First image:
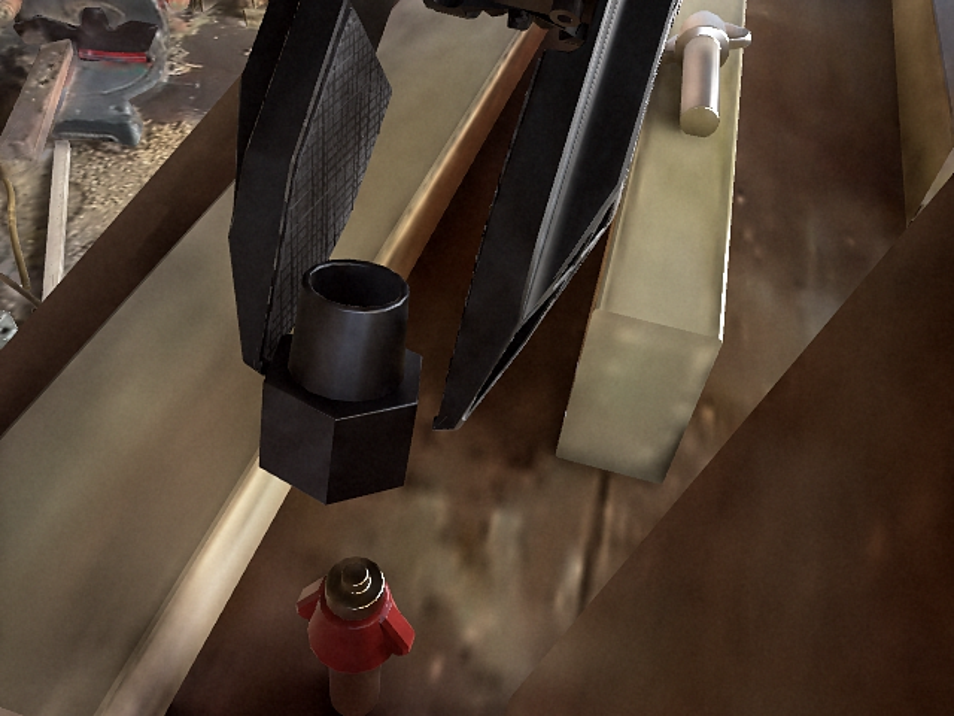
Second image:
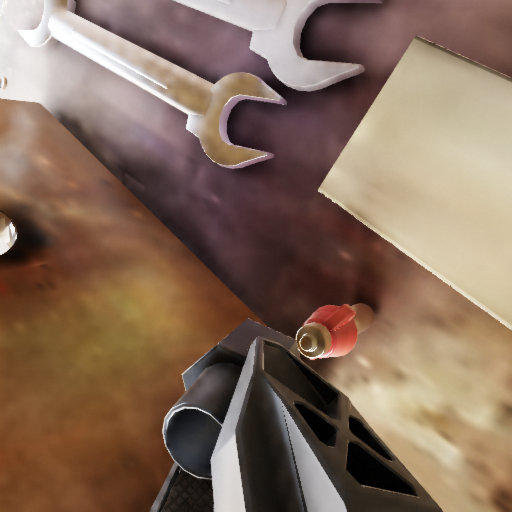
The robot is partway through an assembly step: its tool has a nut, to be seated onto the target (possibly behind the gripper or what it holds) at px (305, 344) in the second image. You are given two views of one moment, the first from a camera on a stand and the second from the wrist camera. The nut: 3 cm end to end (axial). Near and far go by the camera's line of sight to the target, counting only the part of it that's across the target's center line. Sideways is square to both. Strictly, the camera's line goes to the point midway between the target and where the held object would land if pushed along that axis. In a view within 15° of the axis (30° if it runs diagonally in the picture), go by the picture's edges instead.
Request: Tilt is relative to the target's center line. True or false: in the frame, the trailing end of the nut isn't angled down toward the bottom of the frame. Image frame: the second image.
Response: False
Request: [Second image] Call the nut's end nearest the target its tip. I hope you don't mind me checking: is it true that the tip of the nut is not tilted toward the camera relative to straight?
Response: Yes
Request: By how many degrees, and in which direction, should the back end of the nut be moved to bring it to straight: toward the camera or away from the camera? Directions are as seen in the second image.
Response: 5°, away from the camera
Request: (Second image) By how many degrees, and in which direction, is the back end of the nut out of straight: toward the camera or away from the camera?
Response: 5°, toward the camera
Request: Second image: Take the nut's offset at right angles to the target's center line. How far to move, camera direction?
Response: 4 mm away from the camera.
